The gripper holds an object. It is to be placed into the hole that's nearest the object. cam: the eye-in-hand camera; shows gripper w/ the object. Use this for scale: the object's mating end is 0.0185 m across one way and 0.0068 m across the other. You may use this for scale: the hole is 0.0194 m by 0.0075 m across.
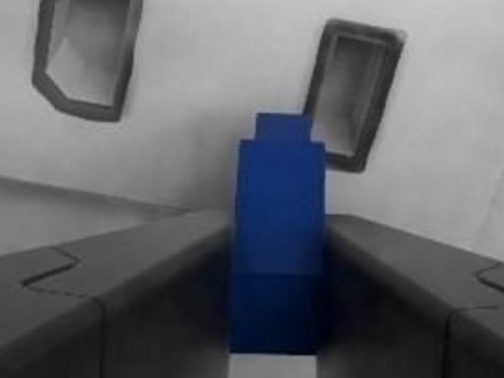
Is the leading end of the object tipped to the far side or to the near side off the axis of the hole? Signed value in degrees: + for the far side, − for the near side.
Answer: 6.1

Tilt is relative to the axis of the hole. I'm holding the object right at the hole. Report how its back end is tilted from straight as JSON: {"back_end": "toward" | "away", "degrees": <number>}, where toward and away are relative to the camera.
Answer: {"back_end": "toward", "degrees": 6.1}

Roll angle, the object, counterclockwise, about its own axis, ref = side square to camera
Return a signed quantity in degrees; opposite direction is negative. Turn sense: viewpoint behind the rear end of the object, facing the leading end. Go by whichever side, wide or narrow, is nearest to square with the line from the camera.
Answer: -0.3

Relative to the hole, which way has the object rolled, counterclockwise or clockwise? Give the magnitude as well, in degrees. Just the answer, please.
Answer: Counterclockwise, 10.4 degrees

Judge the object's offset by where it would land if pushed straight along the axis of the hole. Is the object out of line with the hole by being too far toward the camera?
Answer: No

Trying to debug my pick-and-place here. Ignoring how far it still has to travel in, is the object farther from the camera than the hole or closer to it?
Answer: Farther
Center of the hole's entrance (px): (346, 99)
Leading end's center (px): (280, 177)
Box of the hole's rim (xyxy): [304, 34, 389, 160]
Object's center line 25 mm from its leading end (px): (275, 307)
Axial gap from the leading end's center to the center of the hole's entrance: 10.9 mm
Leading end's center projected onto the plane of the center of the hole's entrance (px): (282, 130)
